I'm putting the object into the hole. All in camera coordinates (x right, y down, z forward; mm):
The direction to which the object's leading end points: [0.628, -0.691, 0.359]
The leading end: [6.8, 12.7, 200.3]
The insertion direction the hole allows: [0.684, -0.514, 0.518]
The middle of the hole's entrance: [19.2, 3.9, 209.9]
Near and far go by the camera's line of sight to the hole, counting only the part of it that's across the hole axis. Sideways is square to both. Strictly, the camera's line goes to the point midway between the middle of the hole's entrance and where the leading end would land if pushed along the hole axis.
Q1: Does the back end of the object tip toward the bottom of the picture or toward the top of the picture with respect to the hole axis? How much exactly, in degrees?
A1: Down, 9°
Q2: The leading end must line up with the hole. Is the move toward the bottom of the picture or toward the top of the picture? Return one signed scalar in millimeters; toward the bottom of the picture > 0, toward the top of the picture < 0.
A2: 0.4
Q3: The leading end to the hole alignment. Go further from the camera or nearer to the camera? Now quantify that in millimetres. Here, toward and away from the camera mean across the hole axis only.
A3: Further, 0.3 mm
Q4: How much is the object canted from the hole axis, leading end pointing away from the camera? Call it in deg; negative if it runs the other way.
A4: -11
